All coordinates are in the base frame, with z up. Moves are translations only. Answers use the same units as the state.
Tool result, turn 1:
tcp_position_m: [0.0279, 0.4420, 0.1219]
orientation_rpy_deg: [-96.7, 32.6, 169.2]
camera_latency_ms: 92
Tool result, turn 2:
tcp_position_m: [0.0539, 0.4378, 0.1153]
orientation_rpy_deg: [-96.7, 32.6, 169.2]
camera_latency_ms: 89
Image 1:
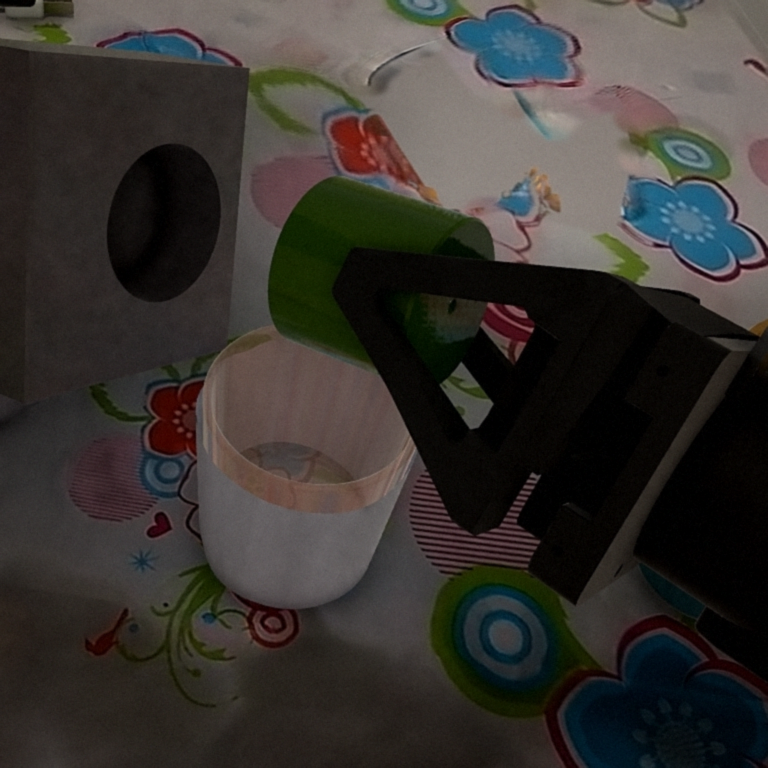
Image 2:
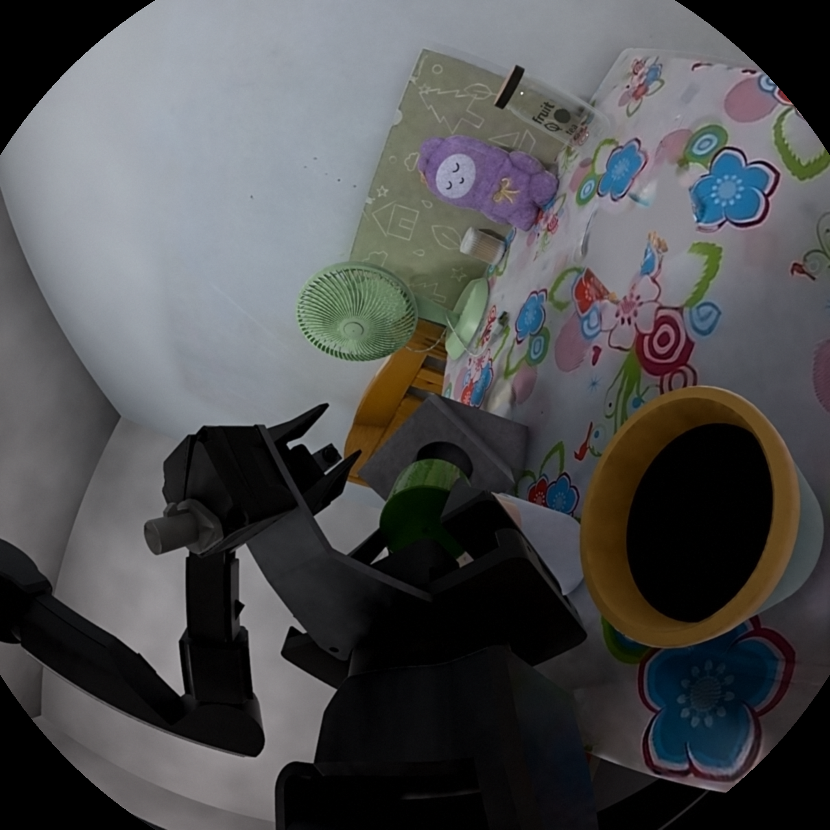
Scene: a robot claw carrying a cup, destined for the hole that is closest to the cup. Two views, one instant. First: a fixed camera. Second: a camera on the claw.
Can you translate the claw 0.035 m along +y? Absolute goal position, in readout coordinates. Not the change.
[0.0539, 0.4728, 0.1153]
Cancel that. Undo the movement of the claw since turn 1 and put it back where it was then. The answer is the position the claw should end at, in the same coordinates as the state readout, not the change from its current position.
[0.0279, 0.4420, 0.1219]
